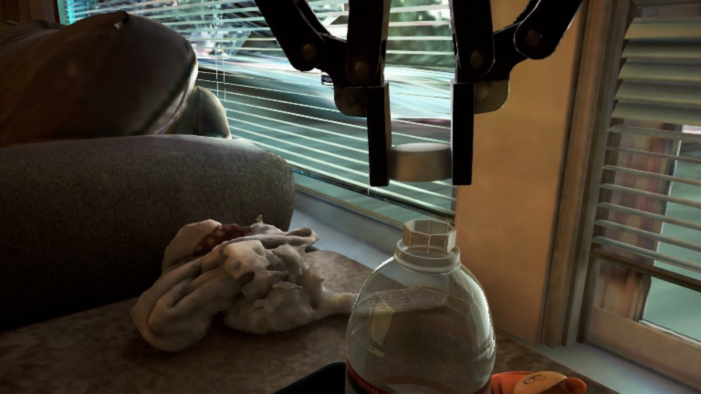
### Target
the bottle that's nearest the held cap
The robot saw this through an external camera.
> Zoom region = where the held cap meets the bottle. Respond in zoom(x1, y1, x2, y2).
zoom(340, 140, 520, 320)
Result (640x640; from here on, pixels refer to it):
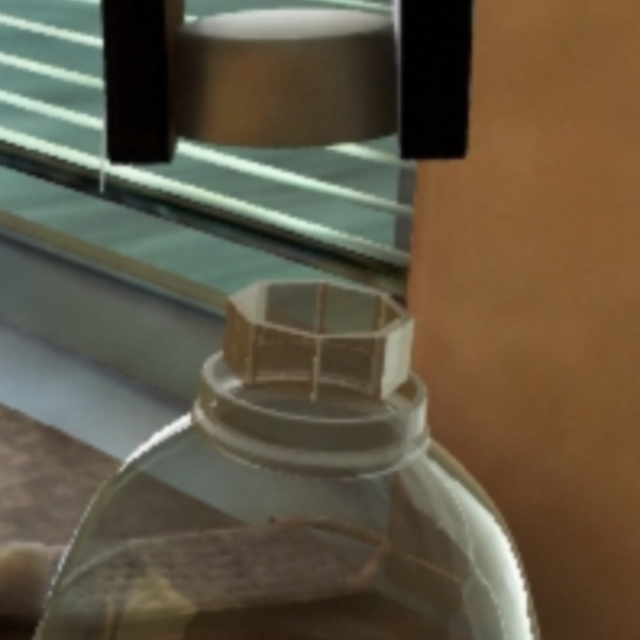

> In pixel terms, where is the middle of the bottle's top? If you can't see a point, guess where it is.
(320, 307)

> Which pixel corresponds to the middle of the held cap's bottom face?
(288, 123)

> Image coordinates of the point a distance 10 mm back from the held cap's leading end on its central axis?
(287, 32)

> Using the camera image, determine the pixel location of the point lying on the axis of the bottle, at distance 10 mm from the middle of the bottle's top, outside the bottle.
(327, 225)

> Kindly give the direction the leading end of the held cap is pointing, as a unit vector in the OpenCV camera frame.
[0.05, 0.97, 0.23]

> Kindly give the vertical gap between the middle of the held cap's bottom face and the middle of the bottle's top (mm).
23 mm

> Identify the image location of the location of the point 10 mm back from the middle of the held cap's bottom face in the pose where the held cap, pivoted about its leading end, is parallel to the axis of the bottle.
(296, 33)

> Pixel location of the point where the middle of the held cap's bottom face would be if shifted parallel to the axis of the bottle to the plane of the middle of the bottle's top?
(272, 325)

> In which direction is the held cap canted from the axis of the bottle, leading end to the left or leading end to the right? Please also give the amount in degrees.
right, 5.4°

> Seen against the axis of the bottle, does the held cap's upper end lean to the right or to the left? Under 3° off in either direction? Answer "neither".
left

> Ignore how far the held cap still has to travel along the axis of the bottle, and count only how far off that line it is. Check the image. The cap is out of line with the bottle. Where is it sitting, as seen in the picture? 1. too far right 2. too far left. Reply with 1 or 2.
2

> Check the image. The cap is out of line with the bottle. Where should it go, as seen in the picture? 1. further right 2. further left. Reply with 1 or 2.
1

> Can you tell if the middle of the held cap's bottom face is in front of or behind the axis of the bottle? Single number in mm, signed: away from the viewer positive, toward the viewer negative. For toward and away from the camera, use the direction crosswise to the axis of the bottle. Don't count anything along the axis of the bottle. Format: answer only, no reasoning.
-8

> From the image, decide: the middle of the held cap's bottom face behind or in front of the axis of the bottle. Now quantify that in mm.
in front, 8 mm

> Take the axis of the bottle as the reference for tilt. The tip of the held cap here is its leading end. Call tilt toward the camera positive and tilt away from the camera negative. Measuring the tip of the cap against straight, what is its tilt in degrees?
+1.9°

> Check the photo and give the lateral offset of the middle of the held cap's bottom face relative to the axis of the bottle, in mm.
9 mm
